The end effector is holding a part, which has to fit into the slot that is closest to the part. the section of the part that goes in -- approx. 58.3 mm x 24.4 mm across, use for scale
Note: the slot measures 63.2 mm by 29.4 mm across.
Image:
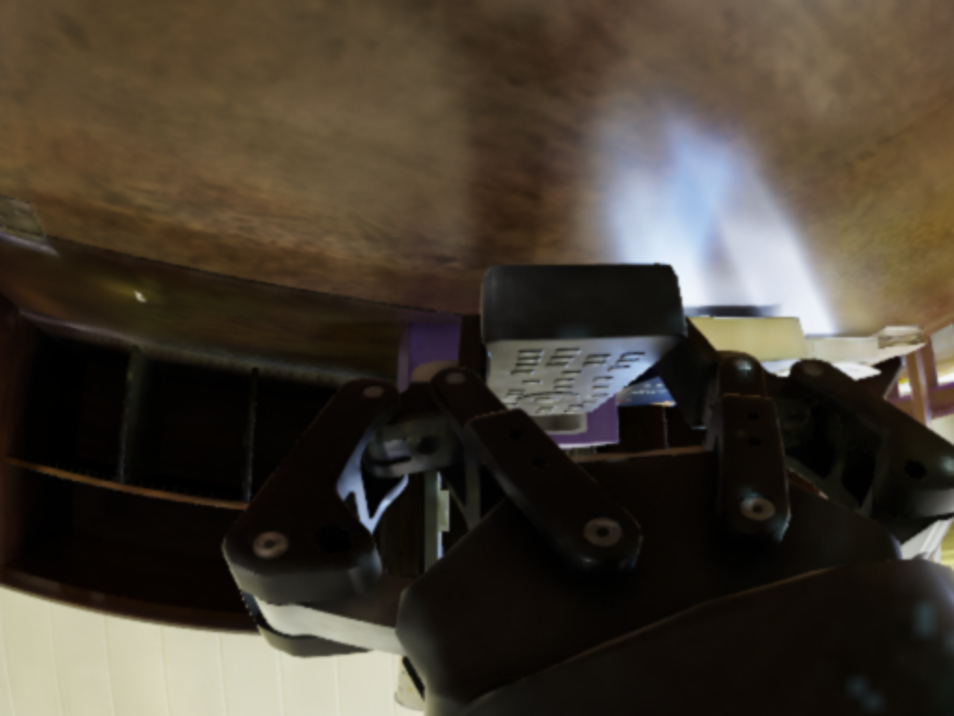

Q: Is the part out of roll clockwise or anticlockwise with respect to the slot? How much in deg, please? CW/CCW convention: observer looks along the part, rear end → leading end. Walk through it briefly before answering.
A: Across its leading end, its midline runs from (479, 395) to (584, 392)
Matched to the slot, that would run from (479, 395) to (584, 392)
So it's rolled about 0°
Final answer: 0°
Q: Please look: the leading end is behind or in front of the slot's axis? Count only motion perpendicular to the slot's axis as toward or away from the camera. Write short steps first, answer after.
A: Leading end at (532, 394), slot at (530, 406)
Gap along the axis ≈ 38.6 mm
Pushed straight in, it lands at (509, 403)
Its miss has a component of 18.1 px toward the viewer
Scale that way ≈ 1.62 px/mm
Offset = 18.1 / 1.62 = 11.2 mm
Final answer: In front
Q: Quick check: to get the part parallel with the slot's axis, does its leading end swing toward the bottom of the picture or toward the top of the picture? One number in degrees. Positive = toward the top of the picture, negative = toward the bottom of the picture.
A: 7
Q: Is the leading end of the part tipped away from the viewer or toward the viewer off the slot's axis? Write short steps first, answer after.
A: Leading end at (532, 394)
50 mm back along its center line: (546, 372)
If it were straight, that would be at (572, 378)
The difference has a component of 21.2 px toward the viewer
At about 2.15 px/mm, that's 21.2 / 2.15 = 9.9 mm
Its rear end leans asin(9.9 / 50) = 11° that way, so its leading end points away from the viewer
Final answer: Away
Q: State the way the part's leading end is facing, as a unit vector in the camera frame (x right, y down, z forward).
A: [-0.06, 0.49, 0.87]
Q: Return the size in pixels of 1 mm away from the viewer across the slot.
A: 1.6
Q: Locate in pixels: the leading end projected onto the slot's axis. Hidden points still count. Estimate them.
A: (555, 398)
